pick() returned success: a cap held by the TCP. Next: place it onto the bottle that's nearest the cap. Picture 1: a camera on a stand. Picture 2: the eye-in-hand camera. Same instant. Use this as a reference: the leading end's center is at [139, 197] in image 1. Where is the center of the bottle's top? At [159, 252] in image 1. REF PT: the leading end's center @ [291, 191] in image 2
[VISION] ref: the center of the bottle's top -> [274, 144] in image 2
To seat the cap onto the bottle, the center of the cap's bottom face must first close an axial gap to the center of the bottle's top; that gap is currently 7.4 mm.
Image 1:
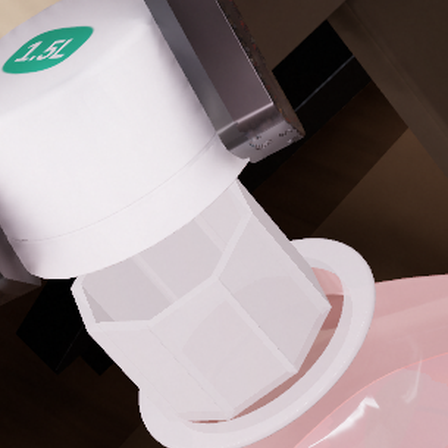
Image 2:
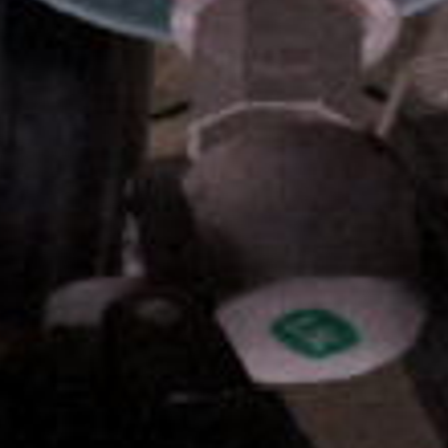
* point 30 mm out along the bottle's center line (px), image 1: [13, 85]
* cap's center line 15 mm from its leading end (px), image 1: [75, 96]
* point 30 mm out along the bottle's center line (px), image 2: [273, 350]
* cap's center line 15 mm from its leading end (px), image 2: [306, 285]
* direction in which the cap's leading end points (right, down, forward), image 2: [-0.03, -0.81, 0.59]
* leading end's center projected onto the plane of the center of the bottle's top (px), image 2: [291, 142]
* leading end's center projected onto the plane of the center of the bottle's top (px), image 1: [174, 237]
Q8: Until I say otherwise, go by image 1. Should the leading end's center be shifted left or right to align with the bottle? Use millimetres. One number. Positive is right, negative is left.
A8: -2.4
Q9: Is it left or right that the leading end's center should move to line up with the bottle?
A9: left
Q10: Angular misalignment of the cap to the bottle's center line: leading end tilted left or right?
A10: left
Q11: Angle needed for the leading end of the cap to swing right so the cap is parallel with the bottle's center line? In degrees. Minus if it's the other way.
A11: 8
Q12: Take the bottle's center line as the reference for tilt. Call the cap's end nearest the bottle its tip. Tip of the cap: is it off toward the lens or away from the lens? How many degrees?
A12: Toward the lens, 9°
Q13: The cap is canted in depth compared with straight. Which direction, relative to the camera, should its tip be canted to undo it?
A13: Away from the camera
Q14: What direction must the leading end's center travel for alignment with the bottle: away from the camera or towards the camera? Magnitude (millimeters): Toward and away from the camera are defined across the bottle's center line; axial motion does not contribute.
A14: 0.3 mm towards
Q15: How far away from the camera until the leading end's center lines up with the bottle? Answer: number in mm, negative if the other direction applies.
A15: -0.3
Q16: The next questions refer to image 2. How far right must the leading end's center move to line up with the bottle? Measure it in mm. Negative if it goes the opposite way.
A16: -2.4
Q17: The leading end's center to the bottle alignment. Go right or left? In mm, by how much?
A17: 2.4 mm left
